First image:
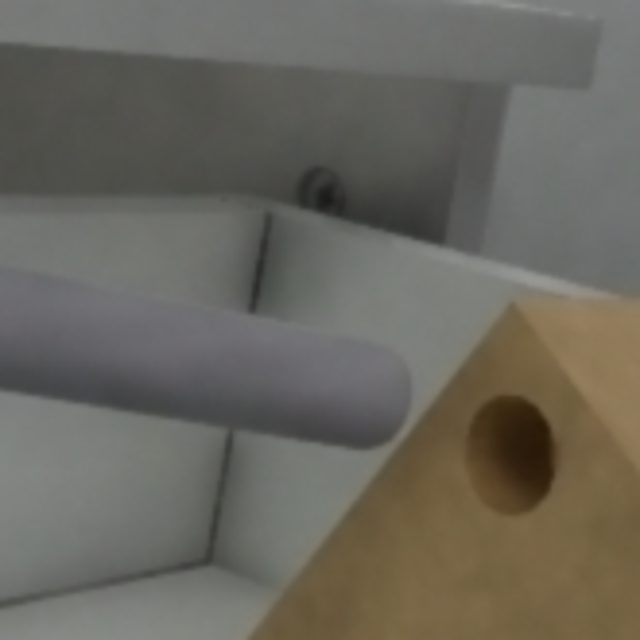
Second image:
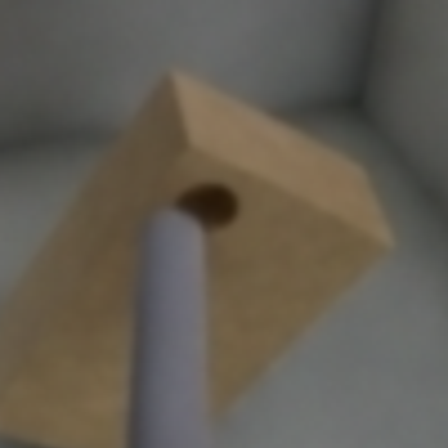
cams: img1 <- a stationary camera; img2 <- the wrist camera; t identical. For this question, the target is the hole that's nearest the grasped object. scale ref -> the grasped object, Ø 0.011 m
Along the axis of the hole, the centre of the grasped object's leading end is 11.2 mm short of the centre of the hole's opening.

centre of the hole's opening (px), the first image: (509, 455)
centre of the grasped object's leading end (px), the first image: (383, 398)
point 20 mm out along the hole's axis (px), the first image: (370, 463)
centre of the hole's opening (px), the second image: (206, 208)
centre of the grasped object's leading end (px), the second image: (171, 230)
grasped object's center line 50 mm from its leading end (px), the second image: (167, 405)
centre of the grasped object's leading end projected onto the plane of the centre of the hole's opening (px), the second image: (164, 194)
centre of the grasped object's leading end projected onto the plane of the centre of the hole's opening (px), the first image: (459, 396)

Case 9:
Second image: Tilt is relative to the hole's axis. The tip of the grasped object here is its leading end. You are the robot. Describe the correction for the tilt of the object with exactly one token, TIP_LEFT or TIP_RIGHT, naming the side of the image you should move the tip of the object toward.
TIP_LEFT

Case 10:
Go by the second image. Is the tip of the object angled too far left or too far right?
Too far right

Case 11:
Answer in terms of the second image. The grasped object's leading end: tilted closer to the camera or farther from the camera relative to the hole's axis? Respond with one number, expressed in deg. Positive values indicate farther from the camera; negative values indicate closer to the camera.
9

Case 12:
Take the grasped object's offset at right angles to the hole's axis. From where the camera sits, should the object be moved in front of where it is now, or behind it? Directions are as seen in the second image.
behind

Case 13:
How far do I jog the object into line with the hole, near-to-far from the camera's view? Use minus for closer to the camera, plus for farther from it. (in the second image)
+5.5 mm
